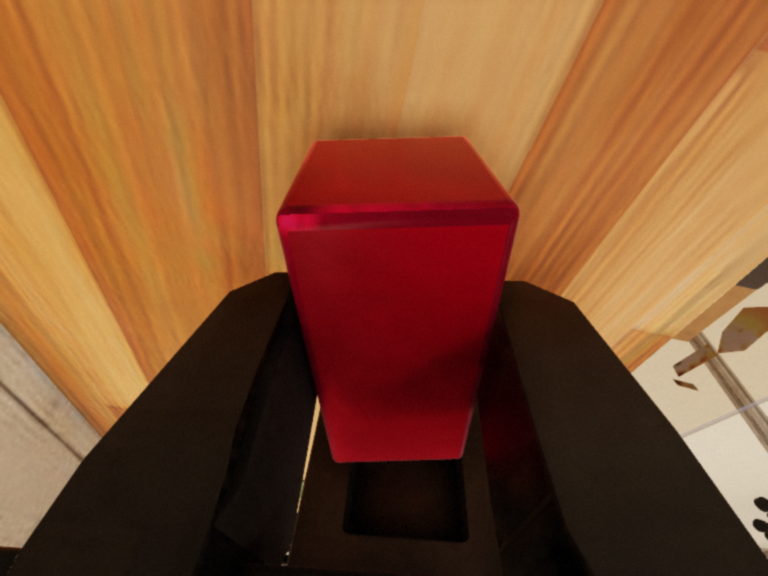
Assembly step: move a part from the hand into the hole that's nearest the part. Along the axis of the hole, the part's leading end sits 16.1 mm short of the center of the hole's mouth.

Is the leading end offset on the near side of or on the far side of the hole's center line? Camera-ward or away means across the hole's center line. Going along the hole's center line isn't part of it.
far side
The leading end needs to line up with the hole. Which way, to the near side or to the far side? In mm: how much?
9 mm to the near side
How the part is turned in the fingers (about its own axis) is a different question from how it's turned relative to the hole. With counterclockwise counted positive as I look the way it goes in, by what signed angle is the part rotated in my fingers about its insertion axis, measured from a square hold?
4°
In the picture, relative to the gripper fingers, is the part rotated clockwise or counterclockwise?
It's rotated counterclockwise.
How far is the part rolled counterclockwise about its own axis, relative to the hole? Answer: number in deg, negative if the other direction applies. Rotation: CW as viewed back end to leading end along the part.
5
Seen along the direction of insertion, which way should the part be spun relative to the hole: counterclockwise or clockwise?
It should be spun clockwise.
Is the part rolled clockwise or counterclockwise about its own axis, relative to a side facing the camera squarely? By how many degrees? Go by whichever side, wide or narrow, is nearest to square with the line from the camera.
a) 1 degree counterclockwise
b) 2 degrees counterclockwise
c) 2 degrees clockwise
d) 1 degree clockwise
b
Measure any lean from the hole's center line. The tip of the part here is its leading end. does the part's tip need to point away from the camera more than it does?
yes
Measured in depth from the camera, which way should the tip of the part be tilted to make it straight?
Away from the camera
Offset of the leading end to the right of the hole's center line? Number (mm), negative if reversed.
-3
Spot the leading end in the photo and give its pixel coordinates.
(394, 402)
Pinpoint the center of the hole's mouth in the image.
(406, 465)
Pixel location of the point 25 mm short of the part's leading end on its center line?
(394, 333)
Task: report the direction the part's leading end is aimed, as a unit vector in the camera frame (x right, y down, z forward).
[0.02, 0.78, 0.62]
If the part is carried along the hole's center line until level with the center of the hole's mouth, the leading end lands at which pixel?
(395, 430)
